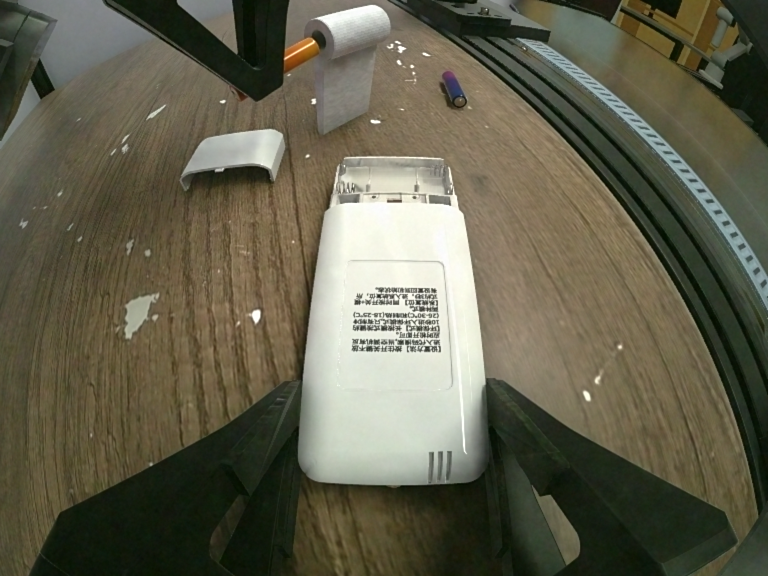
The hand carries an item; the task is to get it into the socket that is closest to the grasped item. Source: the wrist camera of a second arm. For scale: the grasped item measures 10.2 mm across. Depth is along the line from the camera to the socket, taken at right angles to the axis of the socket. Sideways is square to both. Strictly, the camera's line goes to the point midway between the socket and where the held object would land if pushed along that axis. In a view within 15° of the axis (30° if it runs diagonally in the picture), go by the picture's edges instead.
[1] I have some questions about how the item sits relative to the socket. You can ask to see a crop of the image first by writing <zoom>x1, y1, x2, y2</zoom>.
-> <zoom>240, 0, 340, 100</zoom>
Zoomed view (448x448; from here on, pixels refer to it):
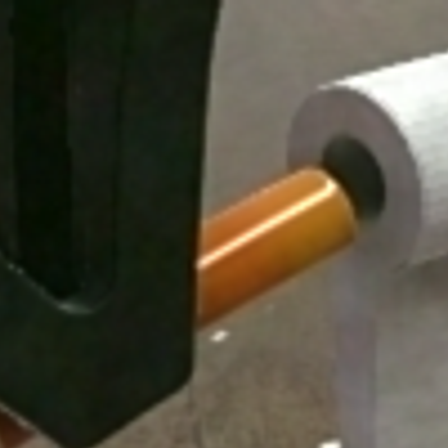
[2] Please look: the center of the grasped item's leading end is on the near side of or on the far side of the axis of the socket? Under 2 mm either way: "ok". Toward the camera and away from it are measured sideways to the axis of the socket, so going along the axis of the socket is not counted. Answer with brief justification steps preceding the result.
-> Leading end at (330, 206), socket at (352, 181)
Gap along the axis ≈ 3.5 mm
Pushed straight in, it lands at (356, 197)
Its miss has a component of 1.5 px to the far side
Scale that way ≈ 5.59 px/mm
Offset = 1.5 / 5.59 = 0.3 mm
Answer: ok
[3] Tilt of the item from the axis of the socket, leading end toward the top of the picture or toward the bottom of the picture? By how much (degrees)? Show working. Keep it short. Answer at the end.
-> Leading end at (330, 206)
10 mm back along its center line: (252, 248)
If it were straight, that would be at (253, 234)
The difference has a component of 13.0 px toward the bottom of the picture
At about 9.04 px/mm, that's 13.0 / 9.04 = 1.4 mm
Its rear end leans asin(1.4 / 10) = 8° that way, so its leading end points toward the top of the picture
Answer: 8° up
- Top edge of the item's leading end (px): (309, 166)
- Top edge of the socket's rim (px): (336, 136)
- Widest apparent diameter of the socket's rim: 95 px
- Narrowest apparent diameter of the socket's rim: 61 px
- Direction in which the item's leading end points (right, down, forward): [0.71, -0.67, 0.19]
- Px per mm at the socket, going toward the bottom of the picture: 8.7
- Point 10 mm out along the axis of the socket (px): (275, 207)
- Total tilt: 11°
